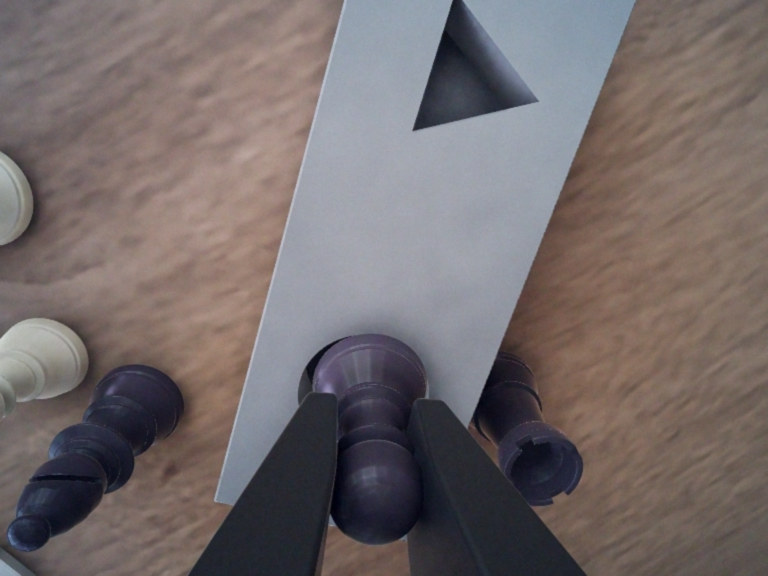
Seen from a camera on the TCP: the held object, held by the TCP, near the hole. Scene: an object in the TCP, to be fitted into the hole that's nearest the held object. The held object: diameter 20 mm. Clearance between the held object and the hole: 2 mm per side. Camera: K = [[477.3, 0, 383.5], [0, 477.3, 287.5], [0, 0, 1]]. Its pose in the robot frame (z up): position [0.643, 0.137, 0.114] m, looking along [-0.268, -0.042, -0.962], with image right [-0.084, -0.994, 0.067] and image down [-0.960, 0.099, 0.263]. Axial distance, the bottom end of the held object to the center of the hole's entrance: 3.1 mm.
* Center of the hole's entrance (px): (364, 396)
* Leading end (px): (370, 384)
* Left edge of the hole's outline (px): (298, 401)
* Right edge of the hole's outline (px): (429, 390)
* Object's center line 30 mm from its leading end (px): (377, 517)
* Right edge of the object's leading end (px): (426, 380)
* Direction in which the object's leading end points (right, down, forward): [-0.05, -0.32, 0.94]
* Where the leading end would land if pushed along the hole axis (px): (369, 377)
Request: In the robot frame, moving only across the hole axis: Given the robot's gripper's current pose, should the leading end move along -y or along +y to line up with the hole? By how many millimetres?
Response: +y, 1.4 mm
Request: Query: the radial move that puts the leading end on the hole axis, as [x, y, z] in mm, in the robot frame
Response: [-3.7, 1.4, 0.0]
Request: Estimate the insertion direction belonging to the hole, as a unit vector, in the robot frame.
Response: [0.00, 0.00, -1.00]
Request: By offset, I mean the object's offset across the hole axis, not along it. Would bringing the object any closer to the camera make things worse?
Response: Yes
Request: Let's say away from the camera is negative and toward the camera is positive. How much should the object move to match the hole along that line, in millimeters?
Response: -3.8 mm
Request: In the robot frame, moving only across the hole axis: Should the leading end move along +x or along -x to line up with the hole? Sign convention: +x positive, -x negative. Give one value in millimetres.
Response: -3.7
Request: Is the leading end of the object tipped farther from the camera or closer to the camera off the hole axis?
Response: Closer
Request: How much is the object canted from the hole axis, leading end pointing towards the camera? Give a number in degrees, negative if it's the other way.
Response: 4
